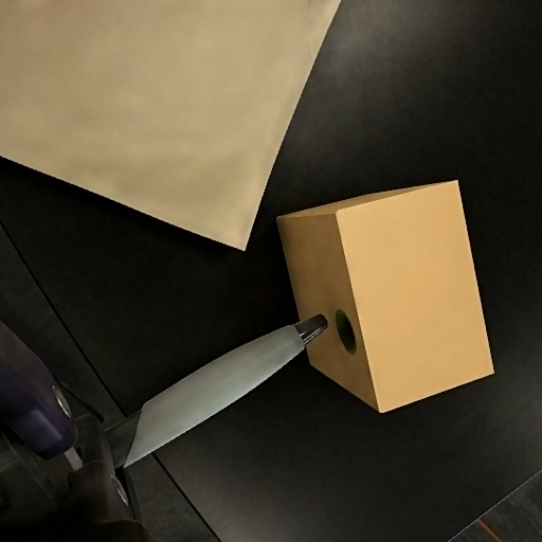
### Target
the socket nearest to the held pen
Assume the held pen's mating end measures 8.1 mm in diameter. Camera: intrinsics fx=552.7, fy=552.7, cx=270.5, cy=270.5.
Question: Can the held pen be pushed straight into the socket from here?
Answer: No. Swing the held pen's tail end 14 degrees up in the image, pivoting on its leading end. Shift the held pen 4 mm down in the image and 5 mm toward the camera. Then slide it straight in.
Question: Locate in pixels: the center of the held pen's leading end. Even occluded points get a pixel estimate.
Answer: [324, 320]
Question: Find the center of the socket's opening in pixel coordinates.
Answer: [345, 332]
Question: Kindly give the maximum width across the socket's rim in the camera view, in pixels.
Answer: 42 px
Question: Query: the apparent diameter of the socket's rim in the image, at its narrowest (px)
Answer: 14 px
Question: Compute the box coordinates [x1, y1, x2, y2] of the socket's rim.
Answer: [336, 312, 355, 352]
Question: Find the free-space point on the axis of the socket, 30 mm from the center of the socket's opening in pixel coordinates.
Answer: [227, 368]
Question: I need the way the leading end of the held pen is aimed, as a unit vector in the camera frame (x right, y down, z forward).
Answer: [0.84, -0.47, 0.27]
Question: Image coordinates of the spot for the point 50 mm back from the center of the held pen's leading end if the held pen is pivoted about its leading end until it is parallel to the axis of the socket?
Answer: [124, 380]
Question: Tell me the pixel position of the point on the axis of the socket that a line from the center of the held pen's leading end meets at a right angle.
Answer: [335, 335]
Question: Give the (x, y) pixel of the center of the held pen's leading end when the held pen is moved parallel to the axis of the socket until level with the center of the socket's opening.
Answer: [334, 316]
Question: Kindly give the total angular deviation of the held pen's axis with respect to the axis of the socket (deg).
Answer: 14 degrees
